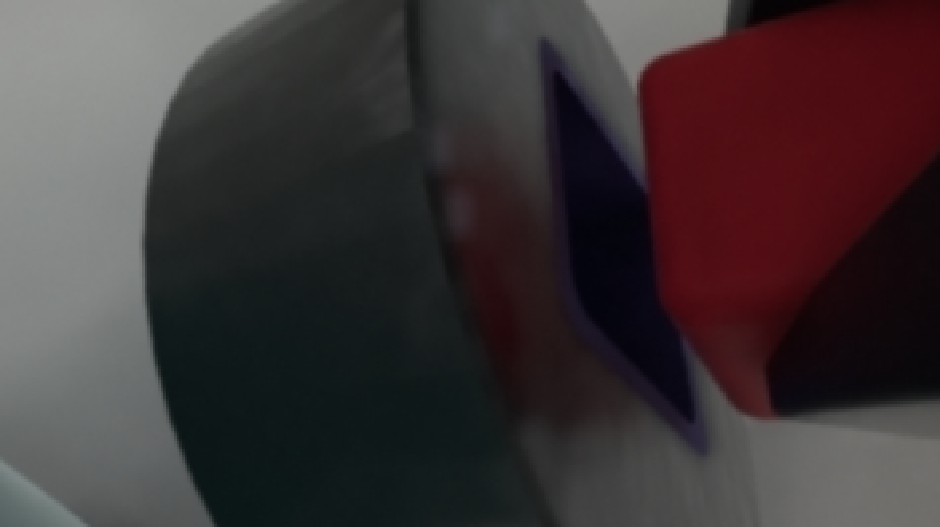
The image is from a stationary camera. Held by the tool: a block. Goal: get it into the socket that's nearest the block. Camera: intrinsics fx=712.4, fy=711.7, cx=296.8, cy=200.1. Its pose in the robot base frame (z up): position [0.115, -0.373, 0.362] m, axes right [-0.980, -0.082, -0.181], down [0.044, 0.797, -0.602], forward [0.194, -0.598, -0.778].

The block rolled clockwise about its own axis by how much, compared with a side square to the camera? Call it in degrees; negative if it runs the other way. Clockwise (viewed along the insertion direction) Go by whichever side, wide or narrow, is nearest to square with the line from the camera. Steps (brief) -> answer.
Across its leading end, its midline runs from (668, 137) to (698, 376)
Square to the camera, that would run from (651, 114) to (713, 382)
So it's rolled about 29° clockwise
Final answer: 29
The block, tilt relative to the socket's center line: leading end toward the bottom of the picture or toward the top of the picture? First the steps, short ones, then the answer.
Leading end at (682, 245)
10 mm back along its center line: (816, 224)
If it were straight, that would be at (813, 213)
The difference has a component of 11.9 px toward the bottom of the picture
At about 12.6 px/mm, that's 11.9 / 12.6 = 0.9 mm
Its back end leans asin(0.9 / 10) = 5° that way, so its leading end points toward the top of the picture
Final answer: up
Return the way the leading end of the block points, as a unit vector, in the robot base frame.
[0.89, -0.12, -0.44]
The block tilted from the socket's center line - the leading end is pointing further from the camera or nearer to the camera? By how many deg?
nearer, 1 degree
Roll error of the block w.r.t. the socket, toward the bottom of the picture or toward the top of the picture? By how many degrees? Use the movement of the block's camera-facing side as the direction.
down, 3 degrees
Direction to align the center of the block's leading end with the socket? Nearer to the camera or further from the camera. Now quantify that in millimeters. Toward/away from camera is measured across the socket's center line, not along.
further, 1.4 mm
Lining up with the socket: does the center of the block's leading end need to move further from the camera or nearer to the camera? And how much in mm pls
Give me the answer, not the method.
further, 1.4 mm
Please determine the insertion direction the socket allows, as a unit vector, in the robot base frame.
[0.86, -0.05, -0.50]
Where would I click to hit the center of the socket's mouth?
(625, 245)
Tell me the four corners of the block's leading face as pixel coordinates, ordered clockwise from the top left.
(627, 57), (700, 201), (733, 424), (652, 313)
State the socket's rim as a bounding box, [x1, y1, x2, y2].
[551, 57, 699, 433]
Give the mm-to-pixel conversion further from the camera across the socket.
2.7
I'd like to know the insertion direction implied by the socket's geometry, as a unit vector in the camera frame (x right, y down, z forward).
[-0.75, 0.30, 0.59]
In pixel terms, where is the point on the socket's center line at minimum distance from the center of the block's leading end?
(680, 230)
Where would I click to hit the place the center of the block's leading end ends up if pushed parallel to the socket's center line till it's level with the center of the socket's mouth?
(625, 258)
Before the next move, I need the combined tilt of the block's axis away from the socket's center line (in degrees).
6 degrees
